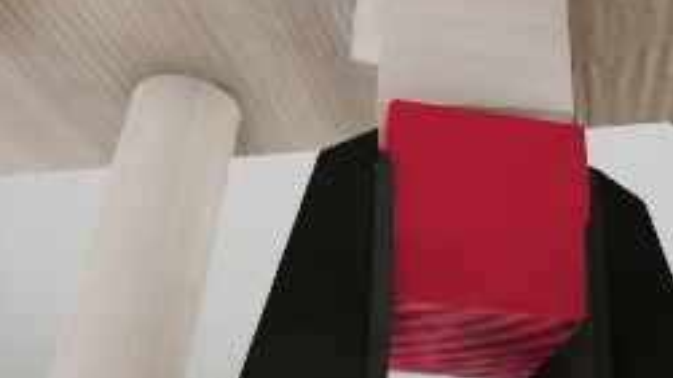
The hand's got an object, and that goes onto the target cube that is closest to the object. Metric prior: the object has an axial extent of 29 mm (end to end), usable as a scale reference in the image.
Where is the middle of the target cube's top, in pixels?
[468, 161]
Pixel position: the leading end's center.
[467, 164]
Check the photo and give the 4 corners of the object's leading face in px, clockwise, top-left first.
[390, 97], [588, 125], [527, 217], [365, 197]
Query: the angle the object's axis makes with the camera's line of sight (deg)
58.2°
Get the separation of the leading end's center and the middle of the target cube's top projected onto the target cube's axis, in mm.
4.5 mm
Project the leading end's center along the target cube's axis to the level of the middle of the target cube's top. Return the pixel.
[467, 140]
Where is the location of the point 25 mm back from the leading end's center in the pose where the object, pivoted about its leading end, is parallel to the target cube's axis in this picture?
[463, 314]
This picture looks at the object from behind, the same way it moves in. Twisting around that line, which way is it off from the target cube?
Clockwise.
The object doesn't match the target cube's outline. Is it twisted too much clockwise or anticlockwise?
clockwise
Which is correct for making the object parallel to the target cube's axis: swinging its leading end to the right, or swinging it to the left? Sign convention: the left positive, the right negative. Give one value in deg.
-0.6
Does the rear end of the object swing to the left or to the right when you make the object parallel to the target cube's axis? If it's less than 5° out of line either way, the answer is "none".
none
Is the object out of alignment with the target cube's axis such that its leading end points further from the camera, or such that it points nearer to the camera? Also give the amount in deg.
Nearer, 1.4°
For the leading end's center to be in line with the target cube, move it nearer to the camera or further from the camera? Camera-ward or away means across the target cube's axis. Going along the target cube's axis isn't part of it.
Further
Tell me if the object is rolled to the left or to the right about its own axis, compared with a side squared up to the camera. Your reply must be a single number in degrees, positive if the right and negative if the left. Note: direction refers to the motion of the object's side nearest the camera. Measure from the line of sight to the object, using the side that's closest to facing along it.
13.0
